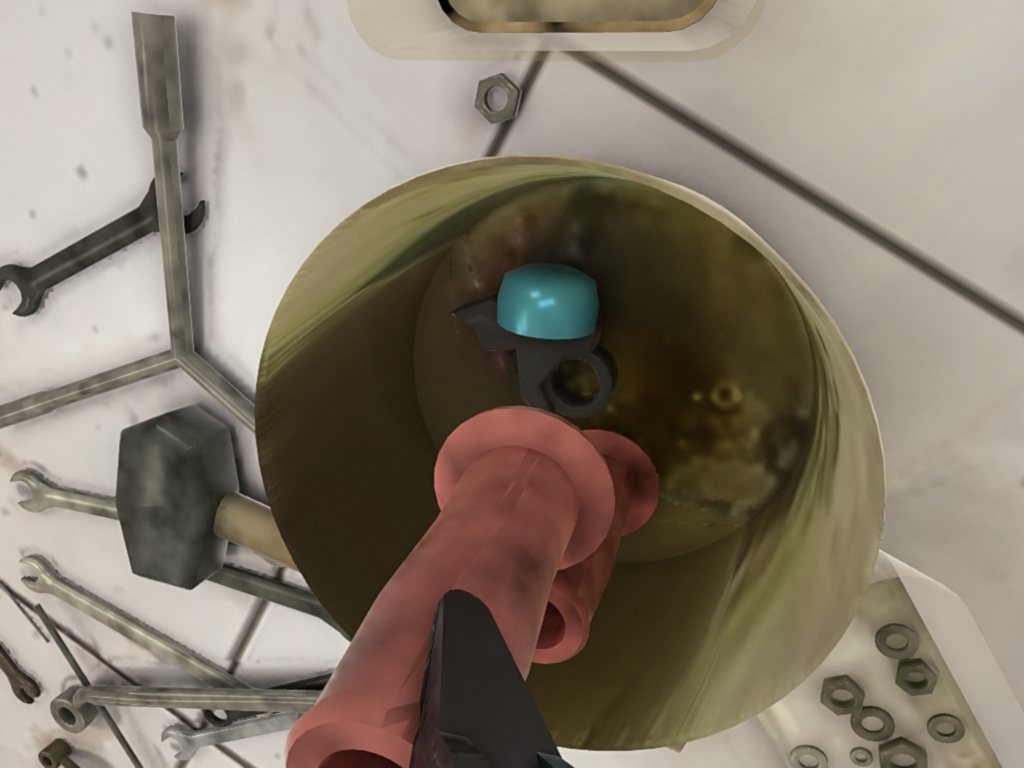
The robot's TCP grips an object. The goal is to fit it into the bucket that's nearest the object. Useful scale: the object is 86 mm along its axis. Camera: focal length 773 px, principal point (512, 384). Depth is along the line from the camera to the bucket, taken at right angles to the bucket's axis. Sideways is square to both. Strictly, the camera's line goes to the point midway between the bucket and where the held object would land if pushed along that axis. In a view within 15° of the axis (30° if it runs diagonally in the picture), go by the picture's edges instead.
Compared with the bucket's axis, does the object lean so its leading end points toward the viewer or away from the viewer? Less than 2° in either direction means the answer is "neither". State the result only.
neither

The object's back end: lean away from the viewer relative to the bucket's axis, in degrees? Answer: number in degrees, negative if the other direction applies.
1

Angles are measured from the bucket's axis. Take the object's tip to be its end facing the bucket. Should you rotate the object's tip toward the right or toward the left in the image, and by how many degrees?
Toward the right, 4°

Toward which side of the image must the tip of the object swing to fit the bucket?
Right

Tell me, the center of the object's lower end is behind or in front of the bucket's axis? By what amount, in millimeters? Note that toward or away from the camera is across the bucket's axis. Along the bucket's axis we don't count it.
In front, 7.8 mm

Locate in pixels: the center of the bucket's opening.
(532, 489)

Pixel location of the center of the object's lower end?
(525, 487)

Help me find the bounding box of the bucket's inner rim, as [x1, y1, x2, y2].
[259, 163, 879, 745]

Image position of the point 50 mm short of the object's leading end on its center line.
(457, 625)

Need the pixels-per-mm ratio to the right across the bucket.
3.9

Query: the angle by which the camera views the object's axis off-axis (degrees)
33°

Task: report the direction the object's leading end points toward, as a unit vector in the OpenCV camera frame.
[0.26, -0.37, 0.89]

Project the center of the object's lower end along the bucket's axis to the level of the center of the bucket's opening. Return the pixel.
(541, 463)

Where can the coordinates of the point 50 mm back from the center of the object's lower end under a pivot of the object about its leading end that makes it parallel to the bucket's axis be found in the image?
(442, 613)

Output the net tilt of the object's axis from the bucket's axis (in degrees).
4°
